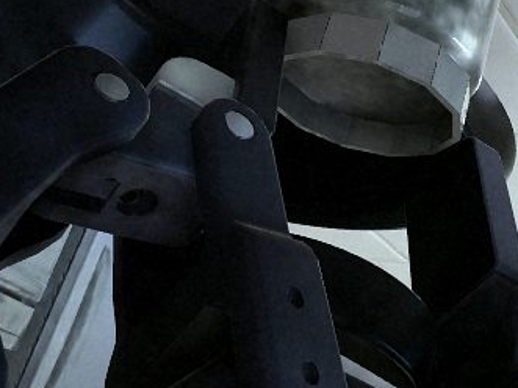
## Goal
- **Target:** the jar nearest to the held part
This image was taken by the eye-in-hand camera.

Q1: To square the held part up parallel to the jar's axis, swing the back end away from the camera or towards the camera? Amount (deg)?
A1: Away, 11.7°
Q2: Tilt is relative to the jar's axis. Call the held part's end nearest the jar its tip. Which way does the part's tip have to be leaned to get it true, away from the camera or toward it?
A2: Toward
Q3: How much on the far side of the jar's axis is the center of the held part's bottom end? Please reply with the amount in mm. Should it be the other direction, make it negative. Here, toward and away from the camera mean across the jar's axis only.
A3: -3
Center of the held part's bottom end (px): (301, 303)
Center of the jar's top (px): (358, 108)
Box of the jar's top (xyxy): [259, 51, 461, 156]
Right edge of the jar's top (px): (460, 138)
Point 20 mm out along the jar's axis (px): (329, 207)
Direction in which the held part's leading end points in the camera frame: [0.29, -0.74, 0.60]
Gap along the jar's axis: 38 mm
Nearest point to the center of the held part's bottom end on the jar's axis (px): (299, 307)
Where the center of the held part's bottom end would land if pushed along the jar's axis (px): (361, 101)
